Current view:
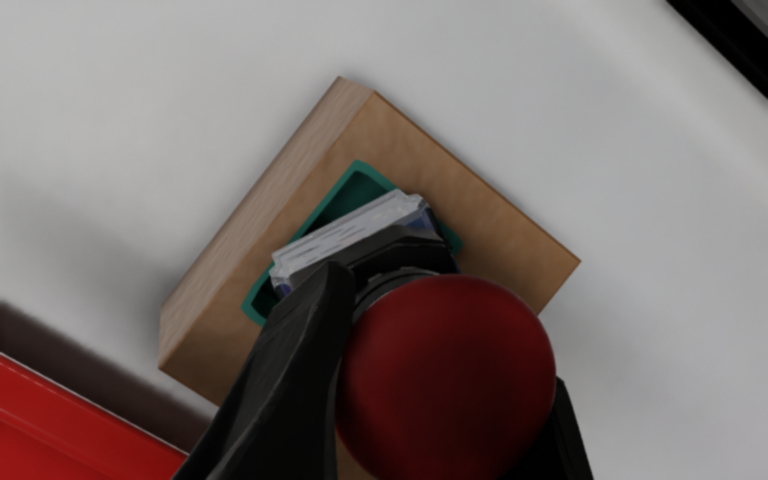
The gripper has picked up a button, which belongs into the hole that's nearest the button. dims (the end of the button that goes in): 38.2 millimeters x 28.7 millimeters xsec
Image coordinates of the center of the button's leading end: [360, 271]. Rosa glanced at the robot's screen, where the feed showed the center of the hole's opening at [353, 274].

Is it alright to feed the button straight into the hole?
Not yet. Twist the button 25° counterclockwise, as seen from its tail end. Move the button 1.2 mm left and 1.4 mm down in the image. Then guide it straight in.
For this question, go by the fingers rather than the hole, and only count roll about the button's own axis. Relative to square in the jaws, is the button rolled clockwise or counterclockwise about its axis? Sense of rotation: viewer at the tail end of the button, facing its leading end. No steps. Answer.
Clockwise
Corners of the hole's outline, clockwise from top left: [355, 165], [456, 244], [351, 377], [246, 305]
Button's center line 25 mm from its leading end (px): [383, 304]
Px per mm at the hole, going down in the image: 4.0
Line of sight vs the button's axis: 20°
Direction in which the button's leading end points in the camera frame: [-0.22, -0.24, 0.95]
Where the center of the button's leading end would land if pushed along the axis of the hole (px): [358, 268]
